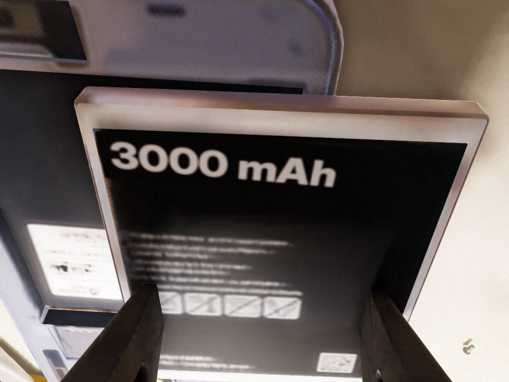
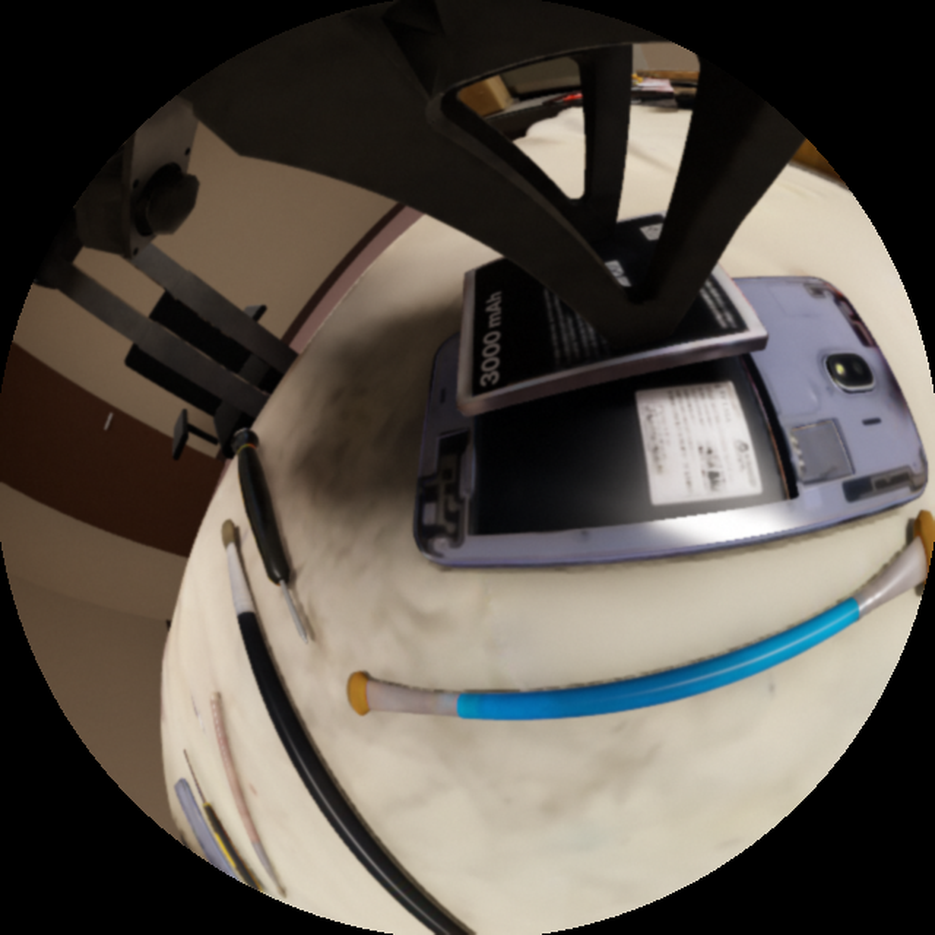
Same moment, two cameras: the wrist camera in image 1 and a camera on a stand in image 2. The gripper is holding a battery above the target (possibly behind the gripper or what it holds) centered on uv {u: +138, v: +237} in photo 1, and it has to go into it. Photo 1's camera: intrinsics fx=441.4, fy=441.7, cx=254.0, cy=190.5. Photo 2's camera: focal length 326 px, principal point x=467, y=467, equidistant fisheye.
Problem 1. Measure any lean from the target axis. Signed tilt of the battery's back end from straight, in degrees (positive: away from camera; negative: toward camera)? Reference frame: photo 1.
-4°
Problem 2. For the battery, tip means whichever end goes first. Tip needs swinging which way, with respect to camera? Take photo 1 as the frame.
Toward the camera.
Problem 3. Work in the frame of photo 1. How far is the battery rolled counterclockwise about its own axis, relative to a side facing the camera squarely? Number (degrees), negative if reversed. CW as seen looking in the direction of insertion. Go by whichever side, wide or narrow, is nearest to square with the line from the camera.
-2
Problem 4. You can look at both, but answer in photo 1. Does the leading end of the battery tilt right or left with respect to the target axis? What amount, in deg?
1 degree right
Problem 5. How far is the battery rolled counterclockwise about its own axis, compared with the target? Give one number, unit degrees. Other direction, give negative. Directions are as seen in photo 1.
2
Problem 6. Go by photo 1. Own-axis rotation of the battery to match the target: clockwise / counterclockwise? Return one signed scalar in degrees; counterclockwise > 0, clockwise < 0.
-2
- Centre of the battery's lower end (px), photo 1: x=269, y=264
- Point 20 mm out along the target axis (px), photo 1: x=114, y=314
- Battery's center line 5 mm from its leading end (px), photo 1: x=268, y=283
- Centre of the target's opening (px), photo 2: x=619, y=390
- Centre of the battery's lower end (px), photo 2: x=589, y=296
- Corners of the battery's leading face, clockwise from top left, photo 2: x=470, y=281, x=672, y=220, x=767, y=350, x=464, y=418
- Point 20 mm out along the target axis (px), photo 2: x=612, y=335
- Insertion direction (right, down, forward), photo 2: [0.44, 0.36, 0.82]
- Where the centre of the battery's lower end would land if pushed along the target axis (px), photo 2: x=593, y=313
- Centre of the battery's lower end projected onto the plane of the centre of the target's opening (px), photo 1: x=269, y=240
